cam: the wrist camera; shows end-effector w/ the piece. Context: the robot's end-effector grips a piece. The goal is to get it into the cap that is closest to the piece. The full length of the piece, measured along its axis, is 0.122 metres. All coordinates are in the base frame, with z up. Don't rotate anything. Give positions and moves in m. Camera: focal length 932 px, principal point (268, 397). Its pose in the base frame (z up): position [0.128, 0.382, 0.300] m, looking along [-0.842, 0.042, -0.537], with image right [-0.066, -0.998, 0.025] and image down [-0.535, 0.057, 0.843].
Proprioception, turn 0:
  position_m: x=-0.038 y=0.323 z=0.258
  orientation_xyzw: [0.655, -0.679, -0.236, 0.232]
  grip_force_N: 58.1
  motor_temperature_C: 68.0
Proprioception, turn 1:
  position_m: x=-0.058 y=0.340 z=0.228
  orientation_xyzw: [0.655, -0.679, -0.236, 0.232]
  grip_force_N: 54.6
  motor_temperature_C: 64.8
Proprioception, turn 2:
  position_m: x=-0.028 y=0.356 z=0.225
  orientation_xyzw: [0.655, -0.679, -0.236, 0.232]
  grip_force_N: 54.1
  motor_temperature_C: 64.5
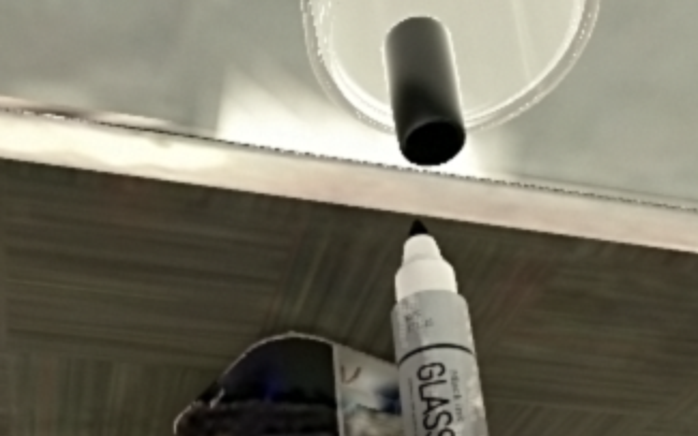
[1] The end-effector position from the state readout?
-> x=-0.028 y=0.356 z=0.225
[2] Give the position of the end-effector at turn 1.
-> x=-0.058 y=0.340 z=0.228
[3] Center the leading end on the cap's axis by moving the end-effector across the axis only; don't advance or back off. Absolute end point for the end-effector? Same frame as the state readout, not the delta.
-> x=-0.034 y=0.348 z=0.225
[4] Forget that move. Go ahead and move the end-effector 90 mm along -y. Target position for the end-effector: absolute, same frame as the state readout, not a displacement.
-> x=-0.028 y=0.266 z=0.225
